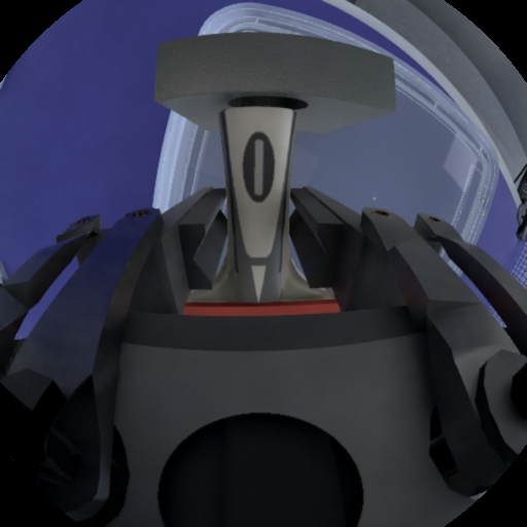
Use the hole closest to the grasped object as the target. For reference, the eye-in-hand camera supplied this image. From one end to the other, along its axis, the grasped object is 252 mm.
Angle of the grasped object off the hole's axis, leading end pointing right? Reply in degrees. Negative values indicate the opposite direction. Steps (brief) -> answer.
Leading end at (258, 111)
50 mm back along its center line: (258, 216)
If it were straight, that would be at (257, 218)
The difference has a component of 0.4 px right
At about 2.1 px/mm, that's 0.4 / 2.1 = 0.2 mm
Its rear end leans asin(0.2 / 50) = 0° that way
Final answer: 0
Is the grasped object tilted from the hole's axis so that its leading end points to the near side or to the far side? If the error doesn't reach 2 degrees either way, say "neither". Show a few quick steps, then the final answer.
Leading end at (258, 111)
50 mm back along its center line: (258, 216)
If it were straight, that would be at (257, 218)
The difference has a component of 1.6 px to the far side
At about 0.52 px/mm, that's 1.6 / 0.52 = 3.1 mm
Its rear end leans asin(3.1 / 50) = 4° that way, so its leading end points to the near side
Final answer: Near side
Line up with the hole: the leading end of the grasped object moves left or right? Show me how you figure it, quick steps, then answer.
Leading end at (258, 111), hole at (268, 103)
Gap along the axis ≈ 4.4 mm
Pushed straight in, it lands at (258, 102)
Its miss has a component of 9.6 px left
Scale that way ≈ 2.27 px/mm
Offset = 9.6 / 2.27 = 4.2 mm
Final answer: Right
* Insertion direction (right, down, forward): [0.01, -0.90, -0.44]
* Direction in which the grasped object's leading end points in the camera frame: [0.01, -0.87, -0.50]
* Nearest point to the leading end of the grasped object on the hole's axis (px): (268, 112)
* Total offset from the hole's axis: 4.9 mm
